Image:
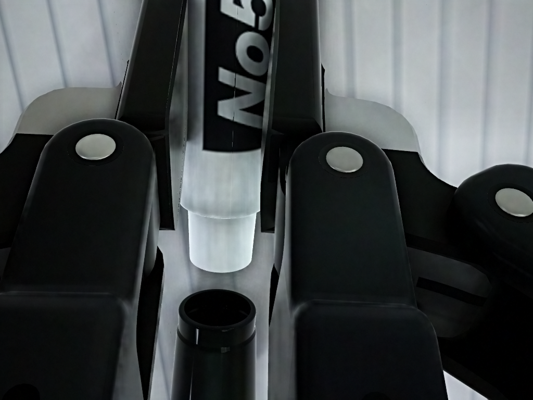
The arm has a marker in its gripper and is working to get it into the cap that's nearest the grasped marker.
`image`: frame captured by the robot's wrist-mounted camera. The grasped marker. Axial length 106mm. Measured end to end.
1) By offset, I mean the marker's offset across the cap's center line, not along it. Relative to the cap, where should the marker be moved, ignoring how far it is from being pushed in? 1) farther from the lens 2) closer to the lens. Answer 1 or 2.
2

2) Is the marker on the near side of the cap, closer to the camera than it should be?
No

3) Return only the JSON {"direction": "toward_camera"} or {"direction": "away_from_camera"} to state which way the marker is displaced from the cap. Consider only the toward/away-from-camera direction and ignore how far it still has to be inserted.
{"direction": "away_from_camera"}

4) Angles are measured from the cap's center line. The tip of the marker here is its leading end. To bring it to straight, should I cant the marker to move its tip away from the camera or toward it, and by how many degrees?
Tip toward the camera, 1.6°
